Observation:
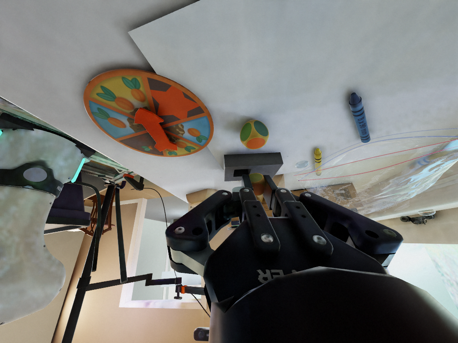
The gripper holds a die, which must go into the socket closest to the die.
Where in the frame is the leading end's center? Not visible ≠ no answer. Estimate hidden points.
(254, 179)

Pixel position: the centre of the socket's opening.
(241, 173)

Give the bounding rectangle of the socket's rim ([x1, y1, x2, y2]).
[233, 168, 251, 176]

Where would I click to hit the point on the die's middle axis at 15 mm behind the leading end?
(256, 187)

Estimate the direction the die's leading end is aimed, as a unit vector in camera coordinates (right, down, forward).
[0.00, -0.52, 0.86]

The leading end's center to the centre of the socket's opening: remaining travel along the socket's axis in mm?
13.5 mm

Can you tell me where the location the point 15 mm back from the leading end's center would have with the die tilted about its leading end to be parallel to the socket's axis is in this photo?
(256, 191)

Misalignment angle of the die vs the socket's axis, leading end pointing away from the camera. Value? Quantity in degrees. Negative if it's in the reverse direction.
+33

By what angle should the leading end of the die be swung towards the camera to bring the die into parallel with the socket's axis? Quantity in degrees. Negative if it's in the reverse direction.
+33

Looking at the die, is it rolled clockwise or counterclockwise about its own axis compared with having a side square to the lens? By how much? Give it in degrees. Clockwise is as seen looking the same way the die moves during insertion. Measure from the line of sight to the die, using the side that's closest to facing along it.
Hard to tell from this view: probably between 24 deg clockwise and 5 deg counterclockwise. I'd look again from closer, or from another side.

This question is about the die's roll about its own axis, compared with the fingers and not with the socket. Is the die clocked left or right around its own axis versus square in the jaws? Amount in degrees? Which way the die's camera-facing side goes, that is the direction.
Unclear from this view: somewhere between 27 deg left and 2 deg right. I'd look again from closer, or from another side.

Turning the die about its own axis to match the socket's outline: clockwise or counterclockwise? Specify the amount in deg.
Hard to tell from this view: probably between 23 deg clockwise and 7 deg counterclockwise. I'd look again from closer, or from another side.

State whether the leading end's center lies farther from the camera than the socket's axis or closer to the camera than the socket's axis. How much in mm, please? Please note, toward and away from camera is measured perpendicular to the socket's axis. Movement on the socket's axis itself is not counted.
Can't tell exactly from this view: somewhere between 15.0 mm closer and 2.0 mm closer. A closer look or another angle would help.
